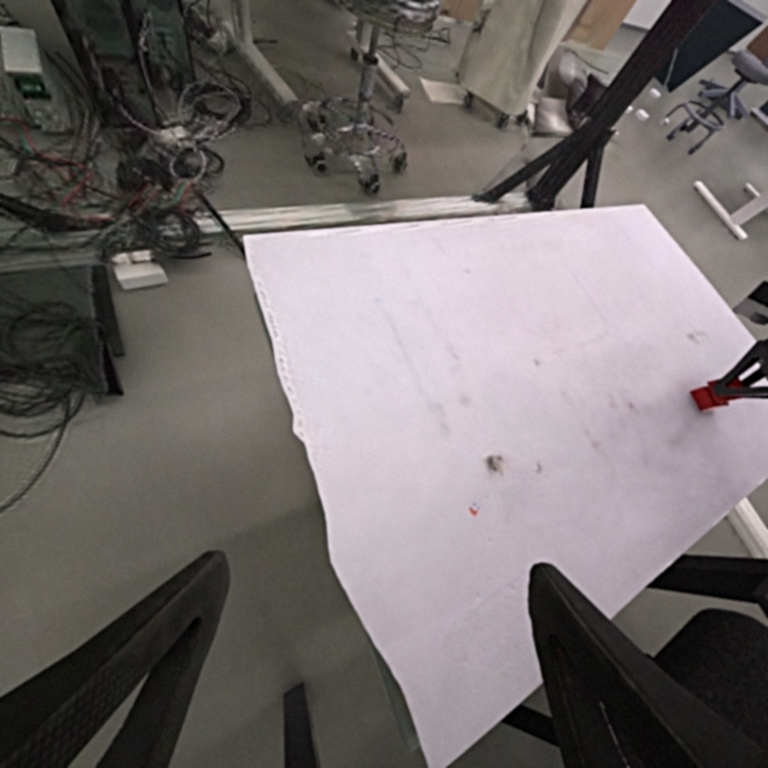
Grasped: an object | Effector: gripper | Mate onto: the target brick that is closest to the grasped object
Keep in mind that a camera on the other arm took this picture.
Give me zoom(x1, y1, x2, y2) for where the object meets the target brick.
zoom(660, 350, 760, 450)
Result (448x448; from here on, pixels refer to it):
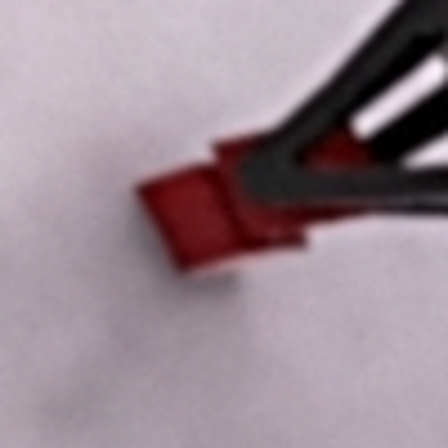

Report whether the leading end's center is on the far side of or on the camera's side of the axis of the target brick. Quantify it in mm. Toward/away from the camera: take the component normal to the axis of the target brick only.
Can't tell exactly from this view: probably between 10 mm to the camera's side and 1 mm to the far side. A closer look or another angle would help.

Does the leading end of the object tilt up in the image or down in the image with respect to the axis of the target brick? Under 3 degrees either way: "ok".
up

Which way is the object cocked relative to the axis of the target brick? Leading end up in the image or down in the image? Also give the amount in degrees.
up, 6.1 degrees

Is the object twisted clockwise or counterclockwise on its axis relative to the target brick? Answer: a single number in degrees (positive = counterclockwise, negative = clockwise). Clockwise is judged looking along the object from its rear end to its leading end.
2.8

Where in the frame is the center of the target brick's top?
(261, 202)

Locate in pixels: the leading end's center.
(260, 185)

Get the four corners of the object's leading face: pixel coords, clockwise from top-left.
(206, 143), (270, 133), (313, 228), (249, 240)

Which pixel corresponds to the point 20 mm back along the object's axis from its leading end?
(340, 167)

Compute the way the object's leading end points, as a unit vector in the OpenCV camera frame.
[-0.27, 0.29, 0.92]

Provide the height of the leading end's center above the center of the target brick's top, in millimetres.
5 mm

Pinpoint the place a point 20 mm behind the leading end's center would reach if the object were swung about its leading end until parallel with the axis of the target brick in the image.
(338, 160)

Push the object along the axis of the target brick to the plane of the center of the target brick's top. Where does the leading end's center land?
(243, 191)

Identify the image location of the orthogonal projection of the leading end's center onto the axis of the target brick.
(278, 197)
